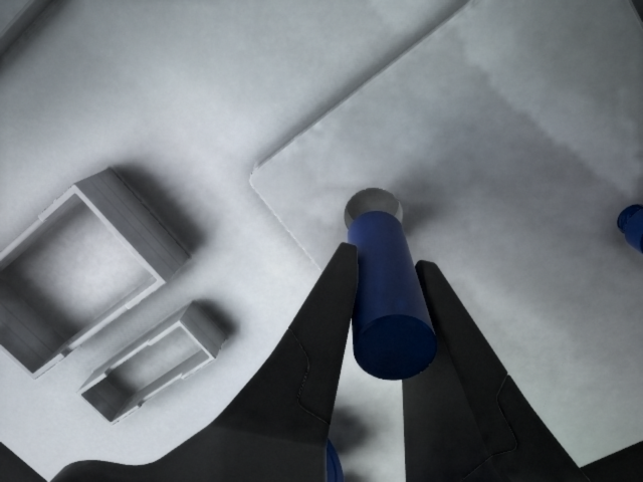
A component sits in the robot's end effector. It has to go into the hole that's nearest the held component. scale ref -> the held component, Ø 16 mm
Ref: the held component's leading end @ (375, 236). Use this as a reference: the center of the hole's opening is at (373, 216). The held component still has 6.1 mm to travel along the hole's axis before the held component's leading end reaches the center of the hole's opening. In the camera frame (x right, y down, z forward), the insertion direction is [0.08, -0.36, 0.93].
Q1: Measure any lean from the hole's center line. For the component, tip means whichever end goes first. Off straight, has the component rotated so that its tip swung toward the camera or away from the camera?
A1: Toward the camera
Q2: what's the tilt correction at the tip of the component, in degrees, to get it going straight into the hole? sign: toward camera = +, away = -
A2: -6°
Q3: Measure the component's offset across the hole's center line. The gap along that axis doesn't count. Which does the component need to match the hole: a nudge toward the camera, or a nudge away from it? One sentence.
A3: It needs a nudge toward the camera.
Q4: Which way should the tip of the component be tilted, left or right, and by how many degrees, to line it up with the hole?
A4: Right, 3 degrees
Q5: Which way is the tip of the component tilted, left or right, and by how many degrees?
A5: Left, 3 degrees
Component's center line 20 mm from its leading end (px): (381, 272)
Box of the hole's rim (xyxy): [344, 188, 401, 242]
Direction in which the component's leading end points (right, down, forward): [0.03, -0.45, 0.89]
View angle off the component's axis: 27°
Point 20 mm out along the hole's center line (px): (374, 240)
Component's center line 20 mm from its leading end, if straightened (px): (377, 264)
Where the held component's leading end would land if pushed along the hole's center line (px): (374, 228)
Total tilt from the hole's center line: 7°
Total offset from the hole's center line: 0.4 cm
